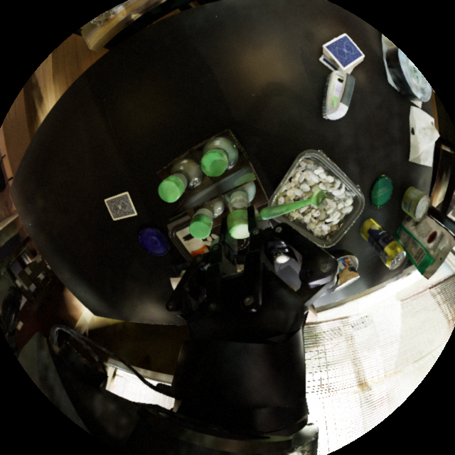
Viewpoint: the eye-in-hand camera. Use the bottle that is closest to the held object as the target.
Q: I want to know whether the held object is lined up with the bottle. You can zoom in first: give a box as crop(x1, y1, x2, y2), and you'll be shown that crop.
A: crop(170, 160, 270, 260)
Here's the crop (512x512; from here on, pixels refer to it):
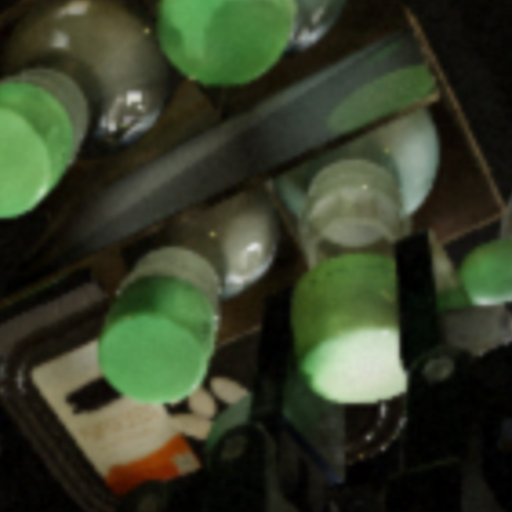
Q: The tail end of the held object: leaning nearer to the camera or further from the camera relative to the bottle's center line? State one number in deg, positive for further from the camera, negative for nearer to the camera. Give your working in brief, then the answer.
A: If it were straight, the held object would be seen about 28° from end-on
It's seen about 50° from end-on
Its tail end leans 50 - 28 = 22° further from the camera, so its leading end points nearer to the camera
Answer: 22
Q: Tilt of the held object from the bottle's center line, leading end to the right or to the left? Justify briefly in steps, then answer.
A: Leading end at (355, 295)
10 mm back along its center line: (361, 335)
If it were straight, that would be at (355, 320)
The difference has a component of 5.1 px to the right
At about 5.27 px/mm, that's 5.1 / 5.27 = 1.0 mm
Its tail end leans asin(1.0 / 10) = 6° that way, so its leading end points to the left
Answer: Left
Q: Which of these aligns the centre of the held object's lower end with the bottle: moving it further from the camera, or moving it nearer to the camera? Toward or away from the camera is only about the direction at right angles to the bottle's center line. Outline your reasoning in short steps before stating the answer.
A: Leading end at (355, 295), bottle at (355, 260)
Gap along the axis ≈ 10.4 mm
Pushed straight on, it lands at (354, 271)
Its miss has a component of 10.9 px further from the camera
Scale that way ≈ 4.3 px/mm
Offset = 10.9 / 4.3 = 2.5 mm
Answer: Nearer
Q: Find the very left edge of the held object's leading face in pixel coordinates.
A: (292, 301)
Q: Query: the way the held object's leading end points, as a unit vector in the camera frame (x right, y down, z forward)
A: [-0.07, -0.80, 0.60]
